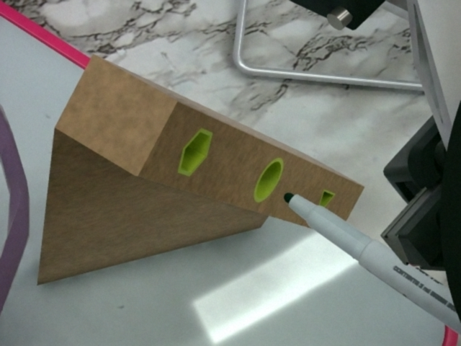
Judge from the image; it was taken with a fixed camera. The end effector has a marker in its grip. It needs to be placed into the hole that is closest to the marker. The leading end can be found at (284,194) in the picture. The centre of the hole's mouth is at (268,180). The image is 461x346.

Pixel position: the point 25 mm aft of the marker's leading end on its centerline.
(343,235)
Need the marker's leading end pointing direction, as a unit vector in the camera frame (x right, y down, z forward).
[-0.74, -0.51, 0.44]
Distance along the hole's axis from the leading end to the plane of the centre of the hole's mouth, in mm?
4.6 mm
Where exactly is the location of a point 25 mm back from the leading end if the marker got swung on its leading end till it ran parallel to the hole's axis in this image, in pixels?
(347,230)
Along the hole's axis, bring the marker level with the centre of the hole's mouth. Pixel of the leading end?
(273,188)
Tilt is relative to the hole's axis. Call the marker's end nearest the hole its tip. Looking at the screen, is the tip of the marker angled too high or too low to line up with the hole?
Too high
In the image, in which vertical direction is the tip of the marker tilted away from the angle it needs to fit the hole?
Up
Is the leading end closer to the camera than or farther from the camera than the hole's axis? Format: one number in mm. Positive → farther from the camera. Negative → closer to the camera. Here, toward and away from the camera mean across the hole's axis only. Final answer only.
+7.5
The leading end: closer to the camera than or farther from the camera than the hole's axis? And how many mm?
7.5 mm farther
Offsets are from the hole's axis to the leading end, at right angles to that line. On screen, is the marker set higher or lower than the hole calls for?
lower
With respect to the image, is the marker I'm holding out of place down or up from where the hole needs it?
down
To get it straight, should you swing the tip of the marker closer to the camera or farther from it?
closer
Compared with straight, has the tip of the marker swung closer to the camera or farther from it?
farther
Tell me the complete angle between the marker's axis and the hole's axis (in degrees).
5
